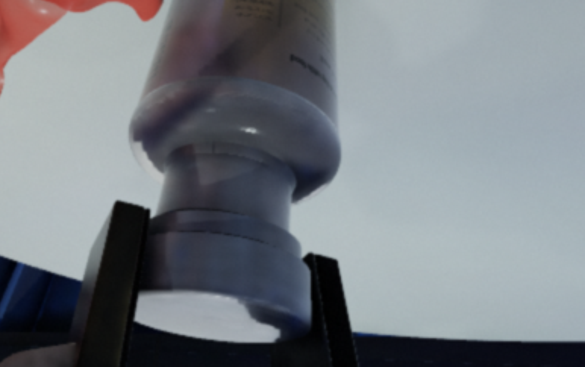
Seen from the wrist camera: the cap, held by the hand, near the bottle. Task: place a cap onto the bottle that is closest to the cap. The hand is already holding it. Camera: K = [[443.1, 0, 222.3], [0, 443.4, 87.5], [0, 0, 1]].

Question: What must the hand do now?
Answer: Move the cap 2.6 mm away from the camera. Then slide it straight on.
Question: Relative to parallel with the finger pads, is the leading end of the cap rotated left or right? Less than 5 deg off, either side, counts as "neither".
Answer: neither
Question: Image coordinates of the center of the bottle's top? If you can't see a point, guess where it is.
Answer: (220, 237)
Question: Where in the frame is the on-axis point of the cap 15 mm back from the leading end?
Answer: (211, 318)
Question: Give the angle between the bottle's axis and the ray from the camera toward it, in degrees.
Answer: 70 deg
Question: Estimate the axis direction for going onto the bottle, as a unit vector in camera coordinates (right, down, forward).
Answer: [0.14, -0.78, 0.62]
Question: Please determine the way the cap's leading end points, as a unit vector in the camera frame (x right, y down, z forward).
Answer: [0.11, -0.77, 0.63]
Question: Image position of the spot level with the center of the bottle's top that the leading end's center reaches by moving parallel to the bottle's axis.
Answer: (221, 233)
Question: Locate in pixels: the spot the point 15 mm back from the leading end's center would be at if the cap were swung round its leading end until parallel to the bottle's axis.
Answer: (209, 318)
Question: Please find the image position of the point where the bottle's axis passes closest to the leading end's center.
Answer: (218, 248)
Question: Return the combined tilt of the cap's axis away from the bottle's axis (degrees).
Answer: 2 deg
